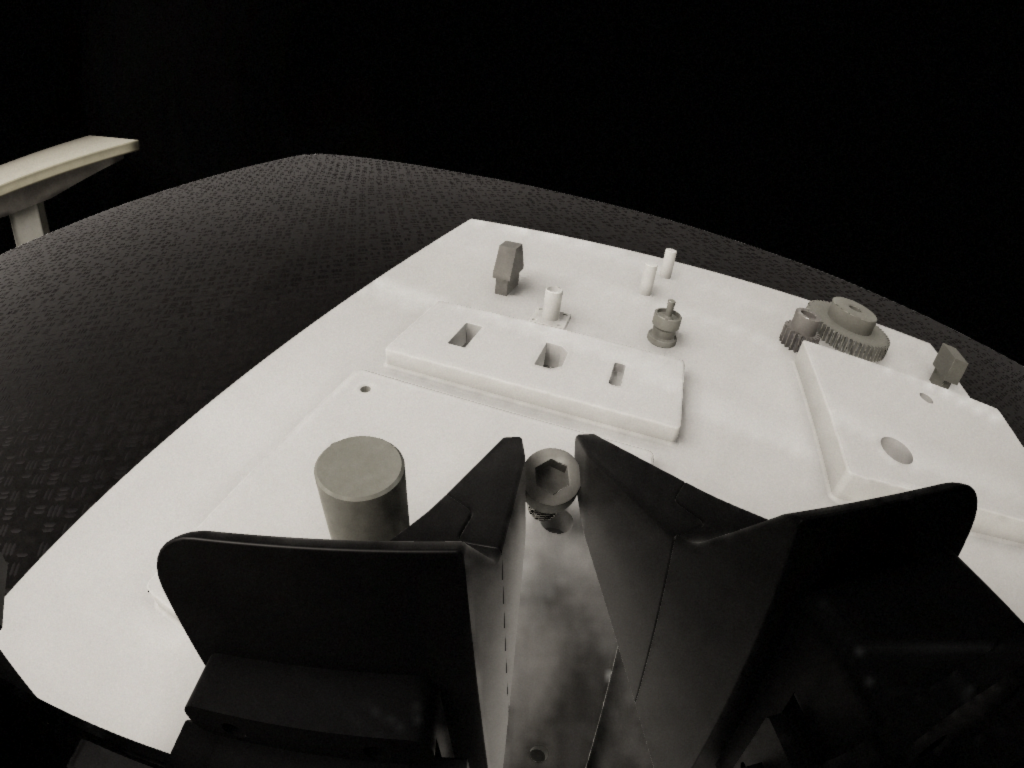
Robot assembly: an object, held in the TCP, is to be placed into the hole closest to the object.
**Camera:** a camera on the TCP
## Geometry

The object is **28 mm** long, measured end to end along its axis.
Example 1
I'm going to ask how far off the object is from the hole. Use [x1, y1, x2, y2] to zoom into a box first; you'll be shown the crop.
[440, 370, 640, 570]
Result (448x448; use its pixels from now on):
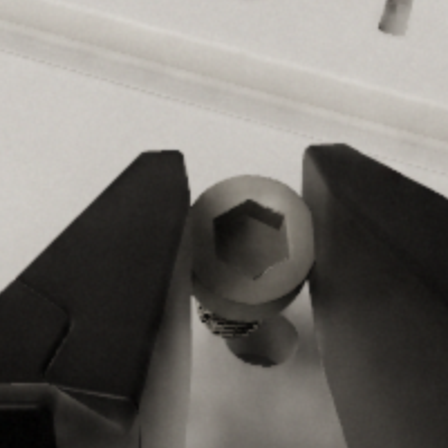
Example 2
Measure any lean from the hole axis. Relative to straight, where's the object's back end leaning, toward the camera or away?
It's leaning toward the camera.
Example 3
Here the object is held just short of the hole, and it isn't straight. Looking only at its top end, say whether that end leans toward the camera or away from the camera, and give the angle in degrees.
Toward the camera, 28.3°
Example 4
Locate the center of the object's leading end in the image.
(230, 304)
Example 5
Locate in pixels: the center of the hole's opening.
(261, 336)
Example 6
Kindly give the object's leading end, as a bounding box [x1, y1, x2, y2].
[195, 270, 265, 338]
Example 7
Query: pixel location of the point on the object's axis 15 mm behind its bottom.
(240, 272)
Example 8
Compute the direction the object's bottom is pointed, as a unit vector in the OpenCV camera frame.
[-0.01, 0.45, 0.89]
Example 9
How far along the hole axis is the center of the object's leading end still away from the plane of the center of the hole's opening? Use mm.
5 mm
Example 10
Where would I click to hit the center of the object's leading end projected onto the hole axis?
(268, 309)
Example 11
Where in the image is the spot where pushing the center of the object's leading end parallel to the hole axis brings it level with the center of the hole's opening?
(225, 330)
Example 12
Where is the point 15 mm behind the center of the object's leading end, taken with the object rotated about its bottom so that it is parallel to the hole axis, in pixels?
(249, 214)
